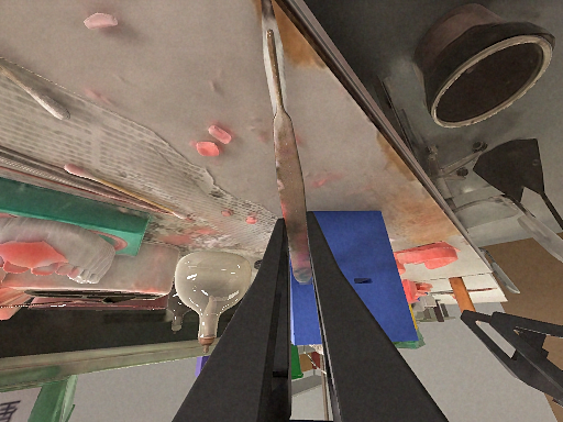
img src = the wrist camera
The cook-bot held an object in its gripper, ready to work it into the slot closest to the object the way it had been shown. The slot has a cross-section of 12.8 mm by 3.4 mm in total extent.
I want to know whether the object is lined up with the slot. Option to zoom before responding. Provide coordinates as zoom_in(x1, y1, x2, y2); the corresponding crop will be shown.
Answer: zoom_in(270, 220, 380, 330)
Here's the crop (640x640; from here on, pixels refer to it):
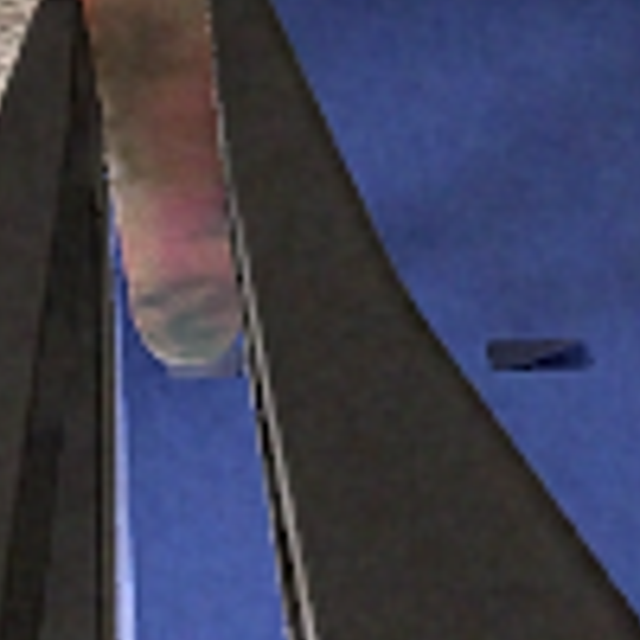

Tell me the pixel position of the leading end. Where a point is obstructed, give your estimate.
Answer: (194, 357)

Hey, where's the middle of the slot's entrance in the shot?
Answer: (219, 362)

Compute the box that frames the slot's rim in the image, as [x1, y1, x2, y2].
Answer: [165, 346, 274, 379]

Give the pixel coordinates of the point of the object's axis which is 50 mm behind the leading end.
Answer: (156, 76)

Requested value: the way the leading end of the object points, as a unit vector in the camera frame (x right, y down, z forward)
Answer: [0.14, 0.72, 0.67]

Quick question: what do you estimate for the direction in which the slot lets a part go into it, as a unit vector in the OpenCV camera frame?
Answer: [-0.03, 0.47, 0.88]

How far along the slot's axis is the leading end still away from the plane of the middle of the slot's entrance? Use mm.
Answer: Unclear from nearly end-on: roughly 0 to 12 mm. A side view would help.

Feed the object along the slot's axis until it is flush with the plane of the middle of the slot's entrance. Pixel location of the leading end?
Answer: (189, 363)

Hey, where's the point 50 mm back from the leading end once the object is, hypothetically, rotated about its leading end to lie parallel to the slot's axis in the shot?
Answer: (279, 258)

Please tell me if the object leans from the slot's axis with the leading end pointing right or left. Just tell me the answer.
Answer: right

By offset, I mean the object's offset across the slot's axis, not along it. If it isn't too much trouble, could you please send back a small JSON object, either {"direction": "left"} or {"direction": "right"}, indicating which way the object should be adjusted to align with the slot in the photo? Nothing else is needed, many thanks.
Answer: {"direction": "right"}

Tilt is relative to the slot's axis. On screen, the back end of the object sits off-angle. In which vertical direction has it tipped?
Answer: Up

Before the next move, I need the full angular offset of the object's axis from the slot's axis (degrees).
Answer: 22°
